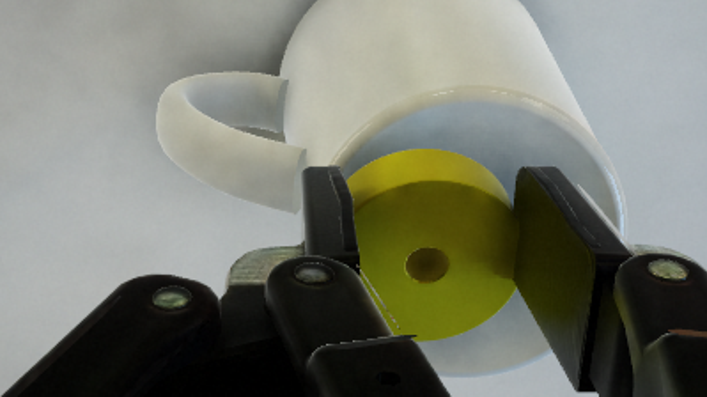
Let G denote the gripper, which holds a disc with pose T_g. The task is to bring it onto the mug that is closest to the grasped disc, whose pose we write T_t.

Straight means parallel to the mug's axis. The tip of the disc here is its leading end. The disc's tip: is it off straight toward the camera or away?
Toward, by 11.3°.
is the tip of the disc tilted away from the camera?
no
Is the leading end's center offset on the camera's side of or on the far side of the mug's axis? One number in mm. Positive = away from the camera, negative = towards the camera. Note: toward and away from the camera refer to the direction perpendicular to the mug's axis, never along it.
-9.7
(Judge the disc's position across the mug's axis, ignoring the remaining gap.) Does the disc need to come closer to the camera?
No.
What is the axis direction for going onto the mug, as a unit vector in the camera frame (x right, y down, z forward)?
[0.03, -0.27, 0.96]
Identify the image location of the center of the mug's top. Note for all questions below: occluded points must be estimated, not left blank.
(467, 238)
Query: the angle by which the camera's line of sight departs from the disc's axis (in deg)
36.6 degrees
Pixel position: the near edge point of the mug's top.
(431, 120)
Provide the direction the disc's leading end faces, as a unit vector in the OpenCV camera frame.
[-0.03, -0.45, 0.89]
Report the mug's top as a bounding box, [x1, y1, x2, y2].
[336, 115, 598, 353]
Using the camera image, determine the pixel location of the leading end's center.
(417, 229)
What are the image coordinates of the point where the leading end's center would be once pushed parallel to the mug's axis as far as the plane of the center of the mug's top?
(411, 208)
